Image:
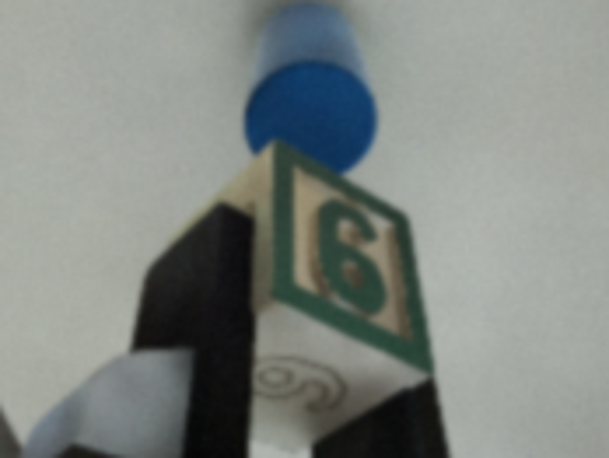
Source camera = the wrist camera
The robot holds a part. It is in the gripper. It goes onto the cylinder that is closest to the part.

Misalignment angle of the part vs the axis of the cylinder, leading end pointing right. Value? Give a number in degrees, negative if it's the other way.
-1
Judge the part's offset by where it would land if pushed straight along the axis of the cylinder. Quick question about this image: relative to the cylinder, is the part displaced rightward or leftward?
It's displaced leftward.
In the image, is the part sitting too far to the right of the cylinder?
No
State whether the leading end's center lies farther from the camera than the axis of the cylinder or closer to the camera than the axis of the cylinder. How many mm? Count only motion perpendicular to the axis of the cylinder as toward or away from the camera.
5 mm farther
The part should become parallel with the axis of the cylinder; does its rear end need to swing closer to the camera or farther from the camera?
Closer
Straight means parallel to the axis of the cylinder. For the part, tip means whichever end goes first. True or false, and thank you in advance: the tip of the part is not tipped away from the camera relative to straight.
True
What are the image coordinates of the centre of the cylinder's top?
[310, 125]
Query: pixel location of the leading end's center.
[287, 224]
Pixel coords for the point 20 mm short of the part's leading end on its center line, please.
[287, 325]
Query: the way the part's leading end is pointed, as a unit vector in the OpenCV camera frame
[-0.01, -0.61, 0.79]
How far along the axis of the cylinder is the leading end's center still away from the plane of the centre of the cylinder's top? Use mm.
34 mm
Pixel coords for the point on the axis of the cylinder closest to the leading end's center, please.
[314, 197]
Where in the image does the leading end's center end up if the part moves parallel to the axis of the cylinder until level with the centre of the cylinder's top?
[289, 148]
